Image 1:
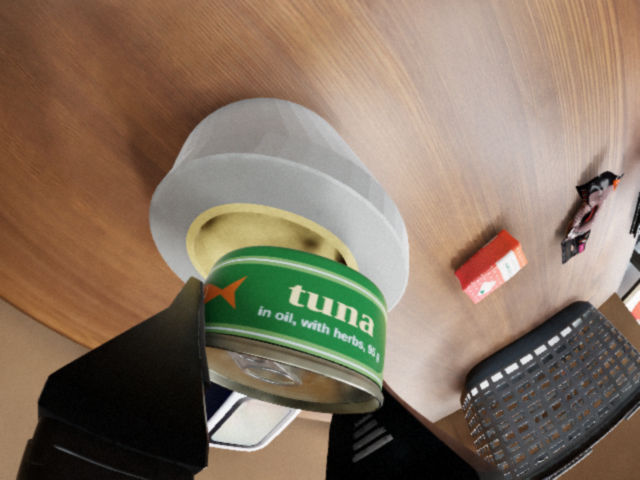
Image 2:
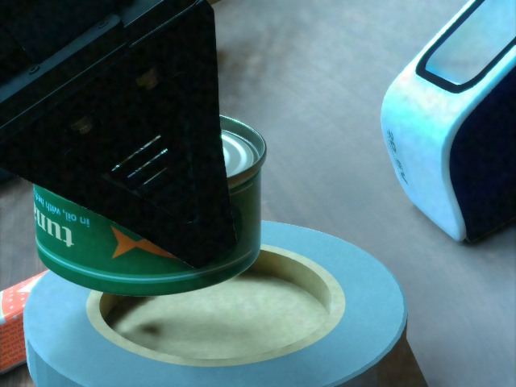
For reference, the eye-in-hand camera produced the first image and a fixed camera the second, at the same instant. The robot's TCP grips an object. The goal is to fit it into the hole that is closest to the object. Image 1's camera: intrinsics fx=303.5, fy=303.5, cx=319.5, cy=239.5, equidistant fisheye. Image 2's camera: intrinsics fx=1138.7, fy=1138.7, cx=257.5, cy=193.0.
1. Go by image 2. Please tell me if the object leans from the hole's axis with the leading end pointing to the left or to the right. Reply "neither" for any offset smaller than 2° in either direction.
neither

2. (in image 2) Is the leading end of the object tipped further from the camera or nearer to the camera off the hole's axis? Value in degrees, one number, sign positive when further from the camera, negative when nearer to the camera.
-1
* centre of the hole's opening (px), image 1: [268, 272]
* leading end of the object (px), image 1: [296, 301]
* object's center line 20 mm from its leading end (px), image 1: [284, 347]
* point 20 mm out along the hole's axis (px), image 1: [256, 308]
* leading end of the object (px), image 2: [150, 247]
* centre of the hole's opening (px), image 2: [216, 297]
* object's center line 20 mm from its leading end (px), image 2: [149, 192]
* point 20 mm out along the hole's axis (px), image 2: [215, 244]
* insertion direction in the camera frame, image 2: [0.00, 0.91, 0.41]
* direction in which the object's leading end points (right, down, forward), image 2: [-0.02, 0.92, 0.39]
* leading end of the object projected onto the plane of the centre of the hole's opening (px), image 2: [152, 299]
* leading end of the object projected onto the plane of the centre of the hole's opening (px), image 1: [306, 264]
